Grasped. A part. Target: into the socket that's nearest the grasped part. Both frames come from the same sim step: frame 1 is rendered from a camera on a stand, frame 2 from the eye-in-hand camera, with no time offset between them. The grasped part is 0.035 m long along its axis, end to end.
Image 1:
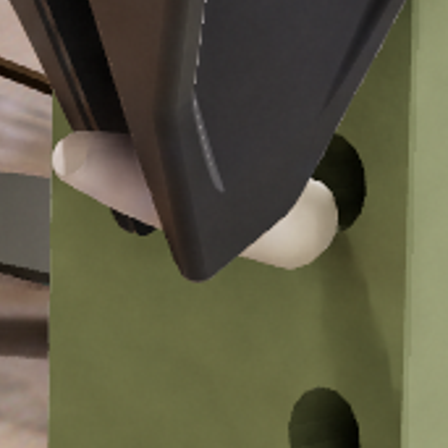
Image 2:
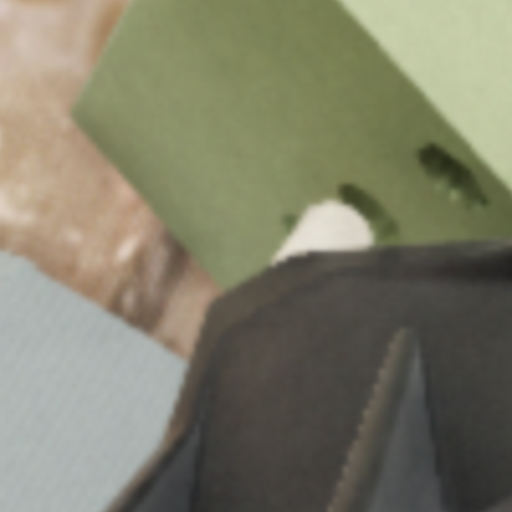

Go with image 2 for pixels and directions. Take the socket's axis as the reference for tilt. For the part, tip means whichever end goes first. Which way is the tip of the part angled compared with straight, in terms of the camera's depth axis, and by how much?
Away from the camera, 19.0°
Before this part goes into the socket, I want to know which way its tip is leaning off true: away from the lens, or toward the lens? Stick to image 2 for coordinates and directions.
Away from the lens
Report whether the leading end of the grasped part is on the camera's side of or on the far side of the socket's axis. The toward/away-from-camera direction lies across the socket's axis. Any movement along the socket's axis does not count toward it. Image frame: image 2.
far side
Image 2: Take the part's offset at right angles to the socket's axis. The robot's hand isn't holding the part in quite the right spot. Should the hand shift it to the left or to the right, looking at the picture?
It should shift it to the right.
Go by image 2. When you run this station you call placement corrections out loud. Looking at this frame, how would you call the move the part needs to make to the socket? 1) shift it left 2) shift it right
2
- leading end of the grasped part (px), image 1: (309, 226)
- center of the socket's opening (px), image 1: (329, 183)
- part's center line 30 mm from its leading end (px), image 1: (101, 162)
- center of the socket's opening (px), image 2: (369, 214)
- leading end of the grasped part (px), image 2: (344, 221)
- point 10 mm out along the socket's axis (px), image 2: (310, 275)
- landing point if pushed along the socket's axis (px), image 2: (352, 213)
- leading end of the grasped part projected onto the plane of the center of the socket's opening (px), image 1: (321, 224)
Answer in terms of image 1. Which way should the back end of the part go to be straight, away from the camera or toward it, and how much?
Away from the camera, 12.8 degrees.
